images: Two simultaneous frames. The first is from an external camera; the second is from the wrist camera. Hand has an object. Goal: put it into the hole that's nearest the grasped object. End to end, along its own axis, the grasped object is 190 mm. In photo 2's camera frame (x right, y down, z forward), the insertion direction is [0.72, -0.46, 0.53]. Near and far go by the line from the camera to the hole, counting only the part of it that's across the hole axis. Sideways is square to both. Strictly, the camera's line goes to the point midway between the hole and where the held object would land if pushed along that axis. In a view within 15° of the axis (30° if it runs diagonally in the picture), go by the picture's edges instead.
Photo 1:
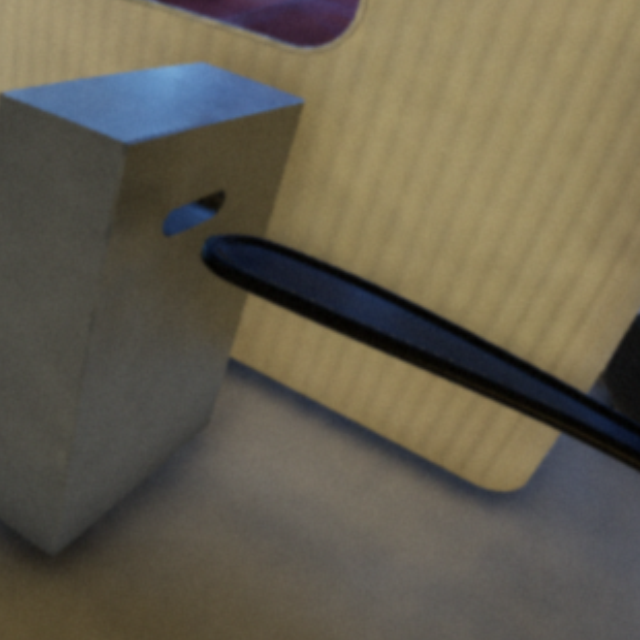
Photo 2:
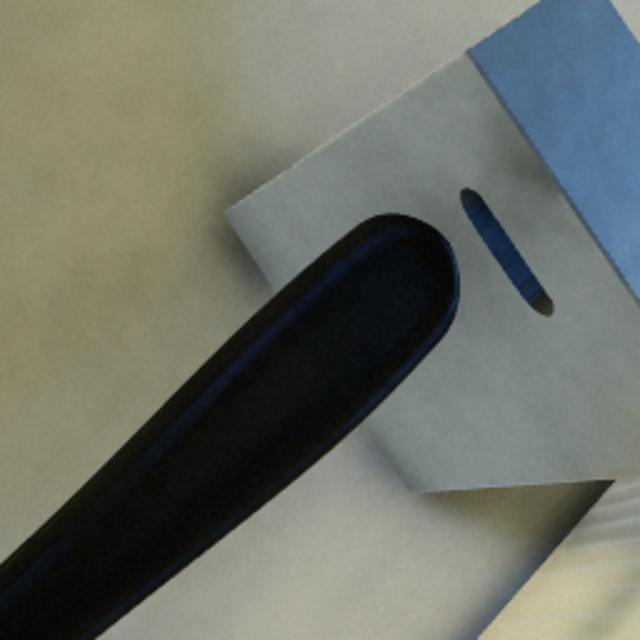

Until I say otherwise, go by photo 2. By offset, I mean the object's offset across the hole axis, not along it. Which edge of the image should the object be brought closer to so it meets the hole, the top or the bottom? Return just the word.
bottom
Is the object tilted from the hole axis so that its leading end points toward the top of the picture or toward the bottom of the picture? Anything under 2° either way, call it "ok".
up
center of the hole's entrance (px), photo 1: x=195, y=213
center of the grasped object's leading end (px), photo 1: x=207, y=242
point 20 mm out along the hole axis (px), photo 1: x=289, y=257
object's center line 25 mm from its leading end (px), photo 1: x=337, y=302
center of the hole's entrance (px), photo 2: x=505, y=252
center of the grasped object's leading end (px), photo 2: x=442, y=240
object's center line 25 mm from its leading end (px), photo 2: x=321, y=351
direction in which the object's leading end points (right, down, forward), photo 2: [0.68, -0.51, 0.52]
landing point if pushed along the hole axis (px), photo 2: x=474, y=214
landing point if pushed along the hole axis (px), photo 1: x=174, y=227
